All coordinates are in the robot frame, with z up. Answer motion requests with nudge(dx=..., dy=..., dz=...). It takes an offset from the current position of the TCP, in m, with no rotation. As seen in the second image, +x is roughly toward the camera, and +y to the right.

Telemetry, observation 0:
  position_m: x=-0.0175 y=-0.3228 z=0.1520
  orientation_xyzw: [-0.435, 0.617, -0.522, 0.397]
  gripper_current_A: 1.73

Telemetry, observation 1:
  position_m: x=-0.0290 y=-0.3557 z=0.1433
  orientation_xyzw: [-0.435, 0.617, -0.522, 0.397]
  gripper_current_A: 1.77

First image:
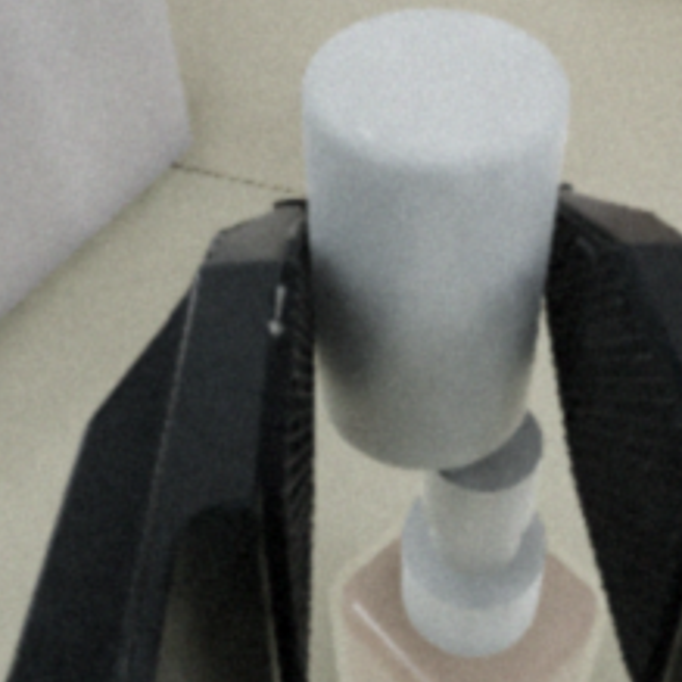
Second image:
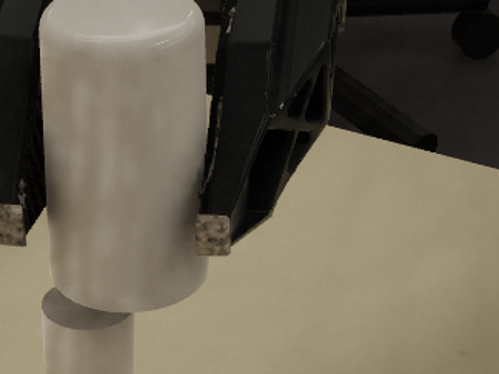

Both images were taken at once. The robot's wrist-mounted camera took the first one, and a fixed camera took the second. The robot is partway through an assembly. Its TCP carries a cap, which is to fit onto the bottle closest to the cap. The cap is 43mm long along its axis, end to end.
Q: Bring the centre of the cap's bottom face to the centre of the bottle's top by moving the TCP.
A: nudge(dx=-0.0043, dy=-0.0059, dz=-0.0075)
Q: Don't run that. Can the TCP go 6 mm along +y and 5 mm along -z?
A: nudge(dx=0.0000, dy=0.0060, dz=-0.0050)
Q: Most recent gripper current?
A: 1.77 A
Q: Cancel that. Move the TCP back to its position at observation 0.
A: nudge(dx=0.0115, dy=0.0329, dz=0.0087)
